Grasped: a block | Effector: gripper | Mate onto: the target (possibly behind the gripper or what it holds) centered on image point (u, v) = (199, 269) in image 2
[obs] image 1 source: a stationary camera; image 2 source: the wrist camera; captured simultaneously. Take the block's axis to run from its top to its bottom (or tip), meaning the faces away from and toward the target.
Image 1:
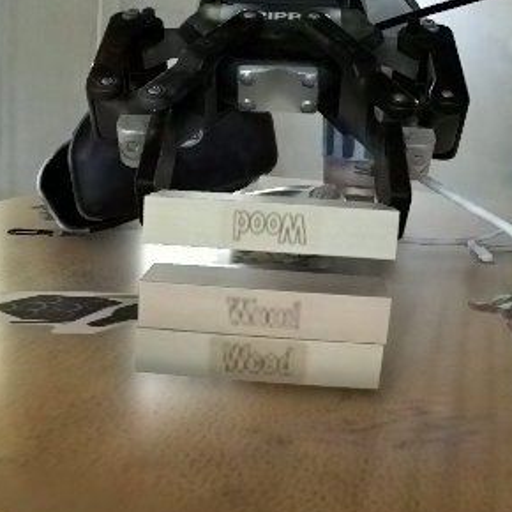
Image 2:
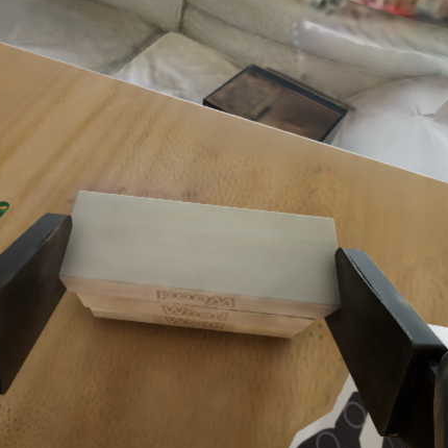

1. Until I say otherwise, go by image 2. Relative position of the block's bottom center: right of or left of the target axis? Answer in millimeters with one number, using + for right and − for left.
-0.2
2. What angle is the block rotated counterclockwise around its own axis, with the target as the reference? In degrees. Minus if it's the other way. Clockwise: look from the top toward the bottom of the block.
0.5
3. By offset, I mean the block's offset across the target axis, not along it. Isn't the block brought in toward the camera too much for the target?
Yes
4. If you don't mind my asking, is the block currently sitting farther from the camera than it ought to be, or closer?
closer
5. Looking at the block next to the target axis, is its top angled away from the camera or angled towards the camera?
towards
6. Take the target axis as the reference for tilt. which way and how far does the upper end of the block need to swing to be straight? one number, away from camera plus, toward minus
+3.7°
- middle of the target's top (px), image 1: [266, 278]
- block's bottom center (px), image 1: [269, 245]
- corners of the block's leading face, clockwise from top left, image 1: [142, 244], [157, 232], [384, 247], [396, 260]
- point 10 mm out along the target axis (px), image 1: [268, 247]
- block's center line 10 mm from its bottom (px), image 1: [271, 213]
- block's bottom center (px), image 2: [199, 263]
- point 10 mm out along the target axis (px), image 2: [201, 256]
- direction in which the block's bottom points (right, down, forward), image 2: [-0.07, 0.54, 0.84]
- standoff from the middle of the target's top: 10.0 mm
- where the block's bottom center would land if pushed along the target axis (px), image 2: [197, 275]
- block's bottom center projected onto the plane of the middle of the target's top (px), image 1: [267, 277]
